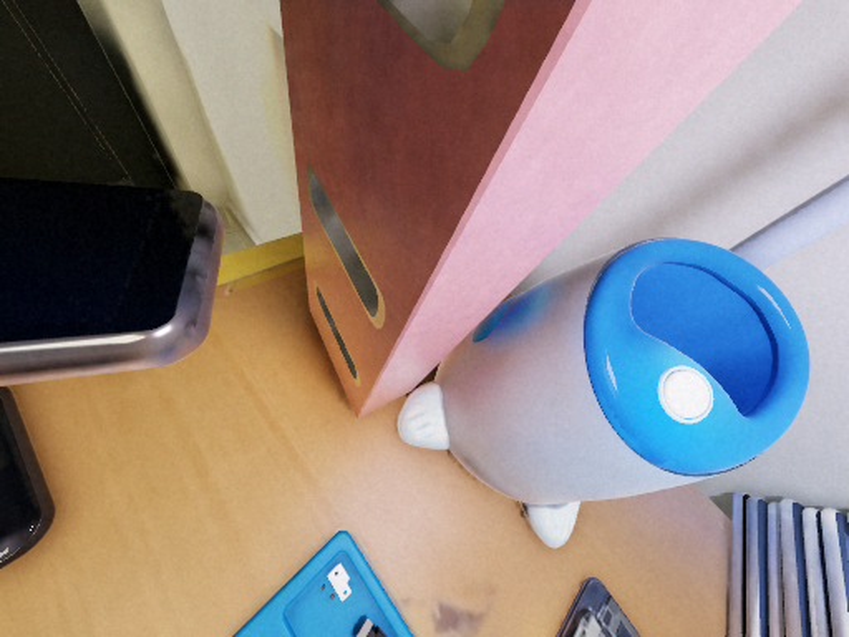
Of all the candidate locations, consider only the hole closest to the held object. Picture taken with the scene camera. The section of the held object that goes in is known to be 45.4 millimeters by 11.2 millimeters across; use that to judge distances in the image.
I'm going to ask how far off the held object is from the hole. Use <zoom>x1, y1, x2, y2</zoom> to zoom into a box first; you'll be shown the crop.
<zoom>0, 70, 490, 560</zoom>
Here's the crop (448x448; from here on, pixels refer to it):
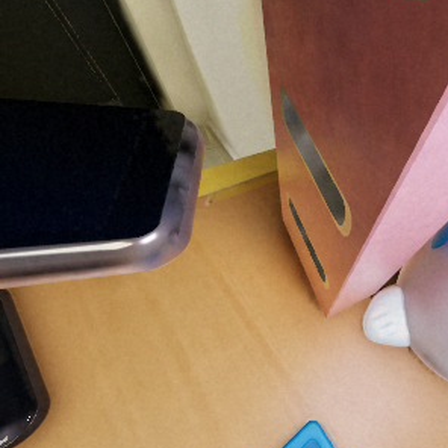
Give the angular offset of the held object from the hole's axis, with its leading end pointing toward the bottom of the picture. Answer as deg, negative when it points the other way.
10
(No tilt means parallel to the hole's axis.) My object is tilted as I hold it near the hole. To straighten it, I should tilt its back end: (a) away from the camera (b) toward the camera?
b
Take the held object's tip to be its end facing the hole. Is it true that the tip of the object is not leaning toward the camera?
No
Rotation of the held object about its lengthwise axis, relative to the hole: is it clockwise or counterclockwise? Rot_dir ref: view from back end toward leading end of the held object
Counterclockwise
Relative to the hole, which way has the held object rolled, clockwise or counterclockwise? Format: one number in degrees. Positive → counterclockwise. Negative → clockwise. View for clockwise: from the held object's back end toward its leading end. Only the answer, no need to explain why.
6
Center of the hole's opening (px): [310, 158]
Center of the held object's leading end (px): [197, 179]
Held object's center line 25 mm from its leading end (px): [49, 181]
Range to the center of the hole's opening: 7.9 cm
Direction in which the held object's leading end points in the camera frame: [0.92, -0.09, 0.37]
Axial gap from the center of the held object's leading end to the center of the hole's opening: 28.6 mm
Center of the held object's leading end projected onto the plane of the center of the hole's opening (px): [311, 159]
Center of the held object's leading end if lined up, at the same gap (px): [196, 177]
